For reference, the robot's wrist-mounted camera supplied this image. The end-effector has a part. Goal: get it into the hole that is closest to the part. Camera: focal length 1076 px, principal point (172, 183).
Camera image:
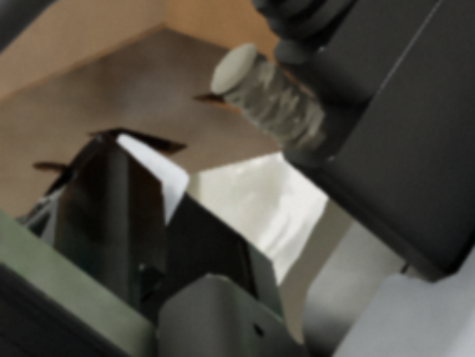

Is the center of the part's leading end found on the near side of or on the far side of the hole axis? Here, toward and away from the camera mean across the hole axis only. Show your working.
Leading end at (161, 152), hole at (141, 141)
Gap along the axis ≈ 4.3 mm
Pushed straight in, it lands at (163, 131)
Its miss has a component of 12.1 px to the near side
Scale that way ≈ 1.36 px/mm
Offset = 12.1 / 1.36 = 8.9 mm
Answer: near side
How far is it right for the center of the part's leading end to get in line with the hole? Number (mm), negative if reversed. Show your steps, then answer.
Leading end at (161, 152), hole at (141, 141)
Gap along the axis ≈ 4.3 mm
Pushed straight in, it lands at (163, 131)
Its miss has a component of 20.6 px right
Scale that way ≈ 5.1 px/mm
Offset = 20.6 / 5.1 = 4.0 mm
Answer: -4.0
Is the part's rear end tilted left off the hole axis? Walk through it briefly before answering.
Leading end at (161, 152)
10 mm back along its center line: (139, 198)
If it were straight, that would be at (156, 203)
The difference has a component of 17.4 px left
At about 5.29 px/mm, that's 17.4 / 5.29 = 3.3 mm
Its rear end leans asin(3.3 / 10) = 19° that way, so its leading end points right
Answer: yes
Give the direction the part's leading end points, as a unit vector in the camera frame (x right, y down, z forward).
[0.41, -0.87, 0.26]
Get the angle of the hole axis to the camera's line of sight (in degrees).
75
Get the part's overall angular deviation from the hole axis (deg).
19
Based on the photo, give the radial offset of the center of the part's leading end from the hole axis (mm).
9.8
